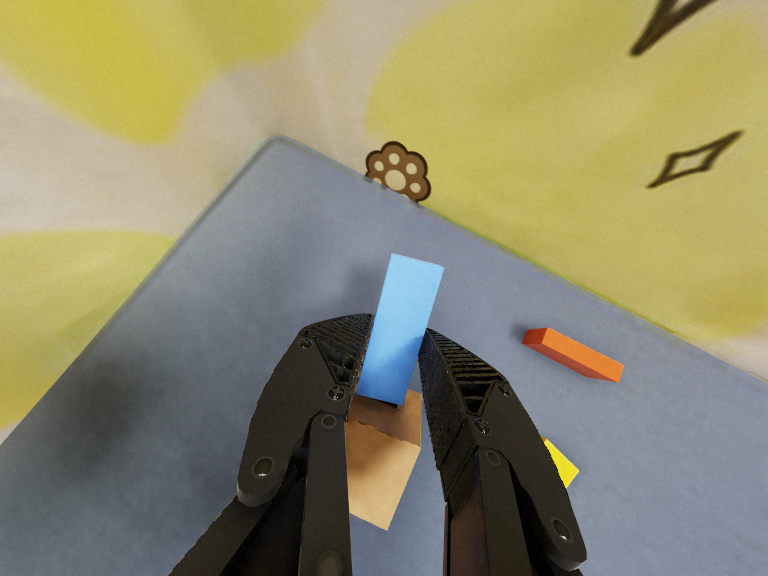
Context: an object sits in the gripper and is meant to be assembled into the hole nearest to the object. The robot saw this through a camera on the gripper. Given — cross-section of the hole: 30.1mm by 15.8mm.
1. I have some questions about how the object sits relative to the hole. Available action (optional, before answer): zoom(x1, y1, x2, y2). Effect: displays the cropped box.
zoom(210, 210, 500, 500)
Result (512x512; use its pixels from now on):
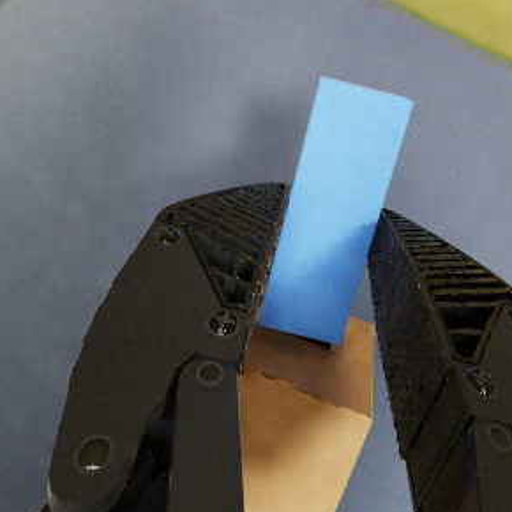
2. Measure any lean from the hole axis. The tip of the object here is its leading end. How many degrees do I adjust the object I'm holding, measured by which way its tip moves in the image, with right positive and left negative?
-3.4°
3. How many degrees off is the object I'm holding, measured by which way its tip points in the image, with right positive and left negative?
3.4°
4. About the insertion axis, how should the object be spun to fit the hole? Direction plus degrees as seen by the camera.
CW 7.7°
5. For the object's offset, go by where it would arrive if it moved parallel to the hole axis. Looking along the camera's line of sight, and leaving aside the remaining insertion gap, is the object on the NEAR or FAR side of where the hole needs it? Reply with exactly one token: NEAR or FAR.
NEAR
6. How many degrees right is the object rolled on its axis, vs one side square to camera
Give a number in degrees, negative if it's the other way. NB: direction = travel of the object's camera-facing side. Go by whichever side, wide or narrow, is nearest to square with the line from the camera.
6.5
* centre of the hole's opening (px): (298, 322)
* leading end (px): (299, 322)
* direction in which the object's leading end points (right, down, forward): [-0.24, 0.95, 0.19]
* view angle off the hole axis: 55.6°
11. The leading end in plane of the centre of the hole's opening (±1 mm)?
no
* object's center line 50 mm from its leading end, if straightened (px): (345, 191)
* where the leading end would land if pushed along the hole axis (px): (295, 335)
